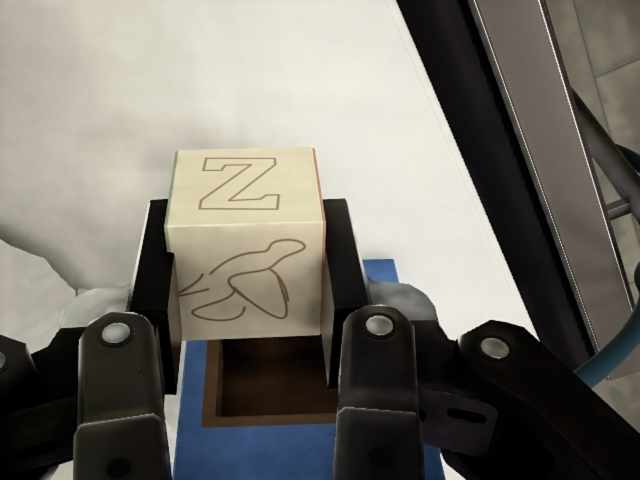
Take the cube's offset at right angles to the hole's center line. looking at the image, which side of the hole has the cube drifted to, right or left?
left
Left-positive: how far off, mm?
9 mm
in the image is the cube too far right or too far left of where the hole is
too far left
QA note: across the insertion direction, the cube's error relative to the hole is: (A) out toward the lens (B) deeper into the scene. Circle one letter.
A
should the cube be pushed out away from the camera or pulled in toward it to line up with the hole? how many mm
pushed out away from the camera, 9 mm
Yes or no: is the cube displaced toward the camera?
Yes
